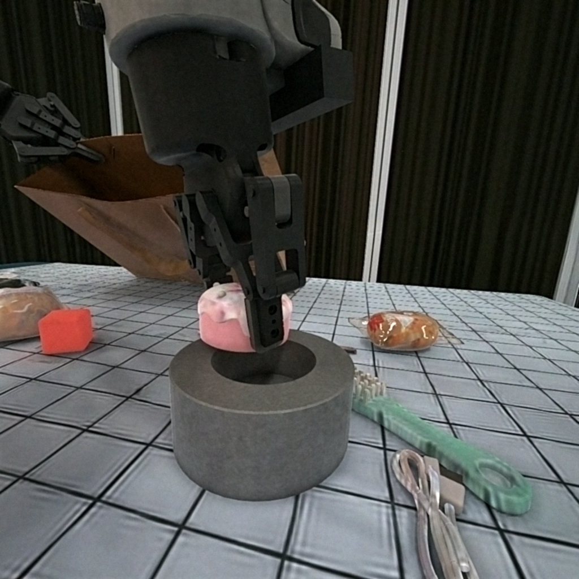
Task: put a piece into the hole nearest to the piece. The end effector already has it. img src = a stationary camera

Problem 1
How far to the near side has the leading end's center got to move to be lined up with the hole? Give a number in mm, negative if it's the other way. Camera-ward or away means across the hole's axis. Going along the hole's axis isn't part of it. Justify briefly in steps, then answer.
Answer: Leading end at (244, 336), hole at (264, 356)
Gap along the axis ≈ 3.1 mm
Pushed straight in, it lands at (244, 340)
Its miss has a component of 16.5 px to the far side
Scale that way ≈ 0.59 px/mm
Offset = 16.5 / 0.59 = 28.0 mm
Answer: 28.0
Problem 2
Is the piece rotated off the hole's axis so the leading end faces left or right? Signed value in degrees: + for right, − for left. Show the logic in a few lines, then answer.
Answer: Leading end at (244, 336)
10 mm back along its center line: (245, 323)
If it were straight, that would be at (245, 324)
The difference has a component of 0.5 px right
At about 1.36 px/mm, that's 0.5 / 1.36 = 0.4 mm
Its tail end leans asin(0.4 / 10) = 2° that way, so its leading end points left
Answer: -2
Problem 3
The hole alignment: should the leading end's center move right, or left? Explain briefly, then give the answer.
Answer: Leading end at (244, 336), hole at (264, 356)
Gap along the axis ≈ 3.1 mm
Pushed straight in, it lands at (244, 340)
Its miss has a component of 19.7 px left
Scale that way ≈ 1.42 px/mm
Offset = 19.7 / 1.42 = 13.9 mm
Answer: right
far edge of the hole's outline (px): (263, 337)
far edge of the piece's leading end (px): (246, 324)
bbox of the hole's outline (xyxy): [210, 337, 316, 384]
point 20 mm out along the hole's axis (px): (265, 328)
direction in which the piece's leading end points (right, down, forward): [-0.07, 0.98, 0.18]
